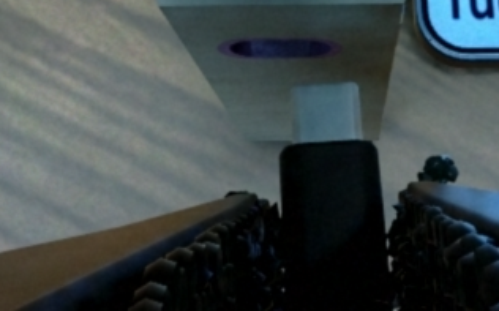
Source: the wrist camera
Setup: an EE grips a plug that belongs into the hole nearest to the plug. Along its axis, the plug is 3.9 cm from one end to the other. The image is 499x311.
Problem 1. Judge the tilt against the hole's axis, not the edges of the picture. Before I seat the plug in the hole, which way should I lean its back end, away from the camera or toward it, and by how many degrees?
Away from the camera, by 6 degrees.
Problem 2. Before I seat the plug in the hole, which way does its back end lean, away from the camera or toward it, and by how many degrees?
Toward the camera, by 6 degrees.
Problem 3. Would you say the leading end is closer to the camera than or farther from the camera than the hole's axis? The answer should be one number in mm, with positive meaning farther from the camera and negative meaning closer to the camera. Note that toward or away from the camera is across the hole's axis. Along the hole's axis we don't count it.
-3.6
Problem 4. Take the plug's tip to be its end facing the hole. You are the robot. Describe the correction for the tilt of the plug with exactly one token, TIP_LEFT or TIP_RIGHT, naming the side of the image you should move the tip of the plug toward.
TIP_RIGHT
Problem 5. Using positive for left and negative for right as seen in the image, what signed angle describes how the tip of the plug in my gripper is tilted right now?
3°
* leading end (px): [323, 86]
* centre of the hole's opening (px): [280, 48]
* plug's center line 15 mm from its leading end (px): [332, 210]
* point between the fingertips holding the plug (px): [334, 244]
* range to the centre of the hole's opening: 11.1 cm
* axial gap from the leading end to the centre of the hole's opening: 5.7 mm
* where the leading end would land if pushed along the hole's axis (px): [323, 41]
